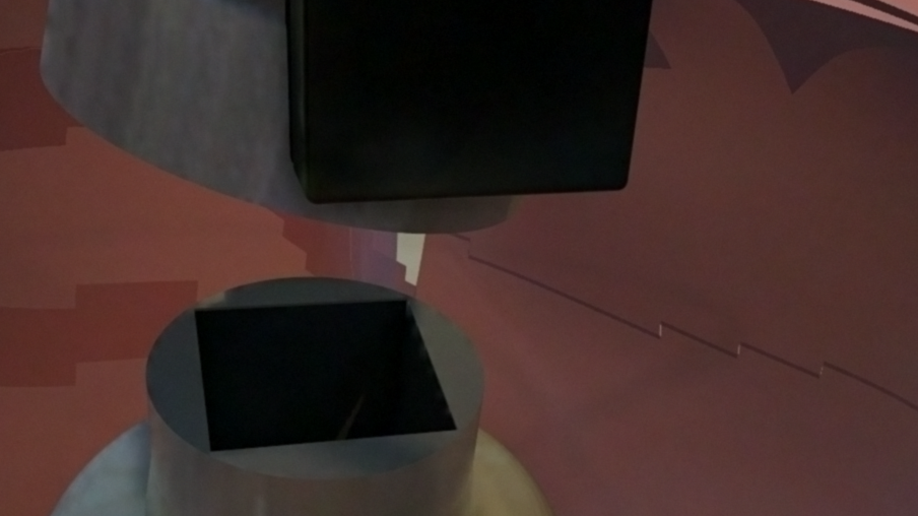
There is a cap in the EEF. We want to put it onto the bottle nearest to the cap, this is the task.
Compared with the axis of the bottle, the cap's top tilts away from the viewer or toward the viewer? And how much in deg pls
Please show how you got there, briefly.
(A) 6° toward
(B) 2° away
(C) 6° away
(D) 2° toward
If it were straight, the cap would be seen about 66° from end-on
It's seen about 72° from end-on
Its top leans 72 - 66 = 6° away from the viewer, so its leading end points toward the viewer
Final answer: C
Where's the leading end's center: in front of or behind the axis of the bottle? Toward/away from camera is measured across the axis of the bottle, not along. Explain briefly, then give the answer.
Leading end at (296, 120), bottle at (319, 364)
Gap along the axis ≈ 23.1 mm
Pushed straight on, it lands at (292, 351)
Its miss has a component of 12.0 px away from the viewer
Scale that way ≈ 6.35 px/mm
Offset = 12.0 / 6.35 = 1.9 mm
Final answer: Behind
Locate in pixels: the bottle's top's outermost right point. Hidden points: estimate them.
(485, 368)
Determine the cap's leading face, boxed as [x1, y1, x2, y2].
[41, 27, 523, 233]
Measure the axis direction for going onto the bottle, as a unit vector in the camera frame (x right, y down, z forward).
[-0.12, 0.82, 0.56]
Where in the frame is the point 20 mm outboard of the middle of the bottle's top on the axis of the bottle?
(326, 167)
